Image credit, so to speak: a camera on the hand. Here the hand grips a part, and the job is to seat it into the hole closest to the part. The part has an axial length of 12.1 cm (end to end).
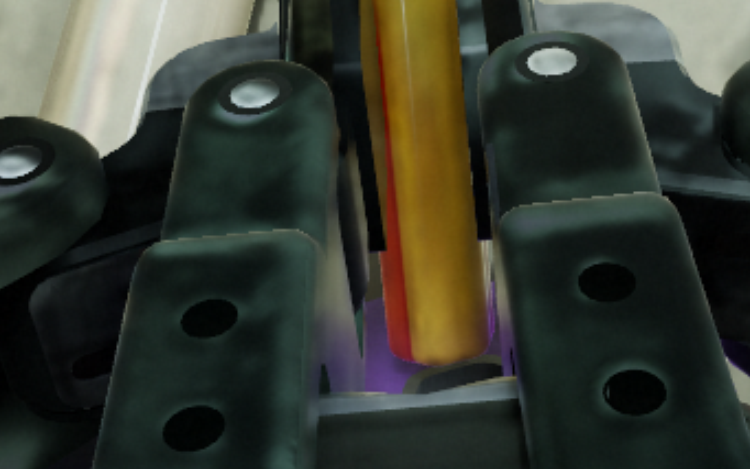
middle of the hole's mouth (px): (476, 397)
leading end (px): (443, 349)
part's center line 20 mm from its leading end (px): (425, 171)
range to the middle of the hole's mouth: 16.3 cm
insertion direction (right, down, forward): [0.08, 0.94, 0.34]
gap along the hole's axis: 3.5 mm
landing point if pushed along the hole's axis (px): (445, 377)
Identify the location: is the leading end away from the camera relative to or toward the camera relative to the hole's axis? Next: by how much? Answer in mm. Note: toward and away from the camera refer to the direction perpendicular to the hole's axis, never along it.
away, 4.5 mm
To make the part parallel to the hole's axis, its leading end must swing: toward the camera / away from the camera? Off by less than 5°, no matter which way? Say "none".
away
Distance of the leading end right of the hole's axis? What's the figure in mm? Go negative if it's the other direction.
-3.1
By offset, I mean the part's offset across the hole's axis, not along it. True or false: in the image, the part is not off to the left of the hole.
False
